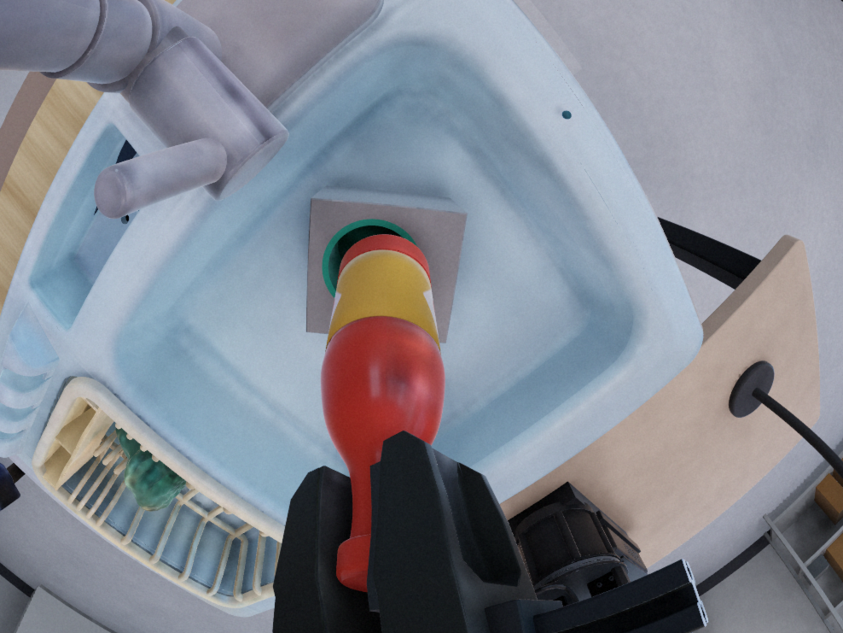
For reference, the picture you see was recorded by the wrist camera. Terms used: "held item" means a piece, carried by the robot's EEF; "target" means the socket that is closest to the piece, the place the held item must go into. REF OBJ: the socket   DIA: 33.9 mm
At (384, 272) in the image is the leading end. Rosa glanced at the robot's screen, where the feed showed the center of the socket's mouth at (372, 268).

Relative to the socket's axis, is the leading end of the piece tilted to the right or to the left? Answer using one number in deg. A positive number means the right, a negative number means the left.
0.3
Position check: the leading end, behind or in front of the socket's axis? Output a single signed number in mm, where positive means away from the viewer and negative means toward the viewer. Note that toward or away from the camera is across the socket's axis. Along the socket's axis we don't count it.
-0.4
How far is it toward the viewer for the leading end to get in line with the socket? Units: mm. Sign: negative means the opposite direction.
-0.4
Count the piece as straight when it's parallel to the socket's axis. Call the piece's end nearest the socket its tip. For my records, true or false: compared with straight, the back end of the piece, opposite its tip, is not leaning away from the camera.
False
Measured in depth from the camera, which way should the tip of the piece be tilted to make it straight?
Away from the camera
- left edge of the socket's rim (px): (328, 267)
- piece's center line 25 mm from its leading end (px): (383, 313)
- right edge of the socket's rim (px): (415, 270)
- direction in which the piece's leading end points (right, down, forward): [-0.06, -0.60, 0.80]
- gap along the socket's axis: 5.5 mm
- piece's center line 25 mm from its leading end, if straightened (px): (384, 297)
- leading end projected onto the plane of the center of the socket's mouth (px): (384, 268)
